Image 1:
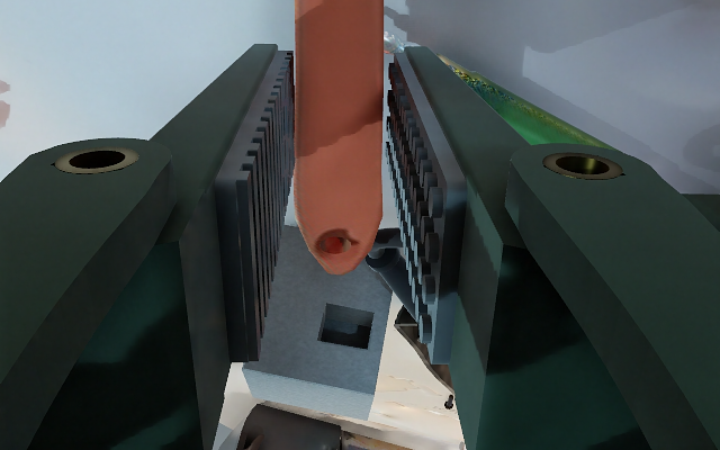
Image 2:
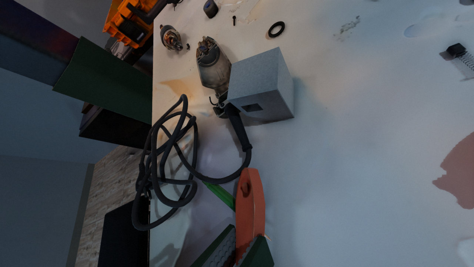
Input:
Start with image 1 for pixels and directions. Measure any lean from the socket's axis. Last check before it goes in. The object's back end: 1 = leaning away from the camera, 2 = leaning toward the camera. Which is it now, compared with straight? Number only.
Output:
1
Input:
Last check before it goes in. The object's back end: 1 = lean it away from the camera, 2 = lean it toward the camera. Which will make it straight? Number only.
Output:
2
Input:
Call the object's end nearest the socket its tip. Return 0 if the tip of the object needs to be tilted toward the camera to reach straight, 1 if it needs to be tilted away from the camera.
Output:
1
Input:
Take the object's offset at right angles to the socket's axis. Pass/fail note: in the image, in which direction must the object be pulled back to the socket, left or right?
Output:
Right
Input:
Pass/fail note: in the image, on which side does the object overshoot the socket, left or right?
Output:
Left
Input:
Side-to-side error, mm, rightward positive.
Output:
-3.9 mm
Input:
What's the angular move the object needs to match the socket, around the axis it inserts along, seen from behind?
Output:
12 degrees clockwise
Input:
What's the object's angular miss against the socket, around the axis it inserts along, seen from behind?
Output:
12 degrees counterclockwise
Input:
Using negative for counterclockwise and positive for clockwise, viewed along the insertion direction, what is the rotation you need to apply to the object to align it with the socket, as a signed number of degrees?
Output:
+12°
